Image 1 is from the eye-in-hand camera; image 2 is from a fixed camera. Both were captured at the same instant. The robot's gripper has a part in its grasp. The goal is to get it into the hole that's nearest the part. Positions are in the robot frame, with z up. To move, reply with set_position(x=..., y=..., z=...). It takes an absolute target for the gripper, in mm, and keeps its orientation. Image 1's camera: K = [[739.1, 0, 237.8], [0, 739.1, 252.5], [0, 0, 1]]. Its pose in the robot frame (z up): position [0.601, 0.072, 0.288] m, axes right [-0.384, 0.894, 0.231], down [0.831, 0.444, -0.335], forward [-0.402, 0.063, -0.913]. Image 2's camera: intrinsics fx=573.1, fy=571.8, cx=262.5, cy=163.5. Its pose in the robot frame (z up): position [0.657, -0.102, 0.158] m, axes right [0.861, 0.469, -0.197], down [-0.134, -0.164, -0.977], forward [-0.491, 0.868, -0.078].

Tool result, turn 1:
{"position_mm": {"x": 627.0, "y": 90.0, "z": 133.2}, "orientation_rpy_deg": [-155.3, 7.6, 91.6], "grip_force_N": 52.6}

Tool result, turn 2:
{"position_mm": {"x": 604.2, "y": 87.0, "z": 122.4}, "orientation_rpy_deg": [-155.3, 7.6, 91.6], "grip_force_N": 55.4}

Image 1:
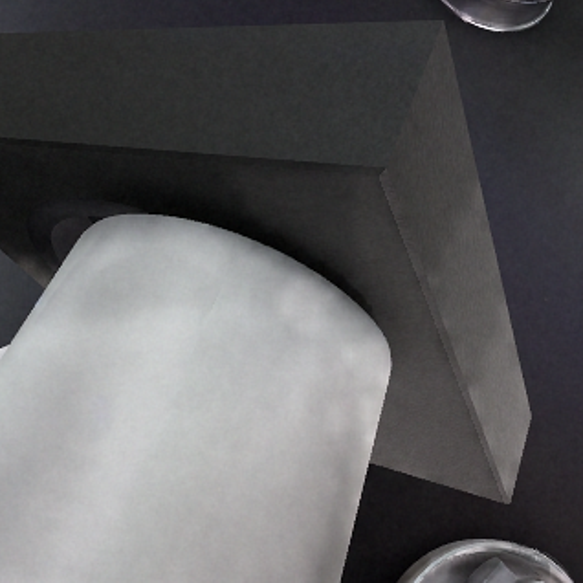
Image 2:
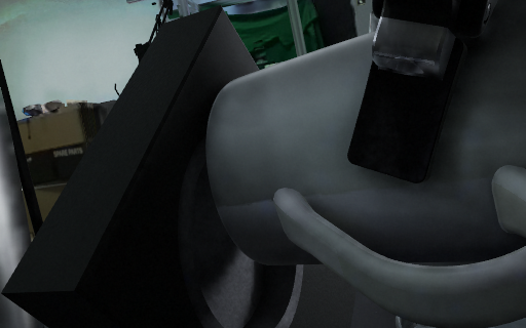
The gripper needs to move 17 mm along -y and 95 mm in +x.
set_position(x=699.2, y=70.0, z=122.4)

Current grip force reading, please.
55.4 N
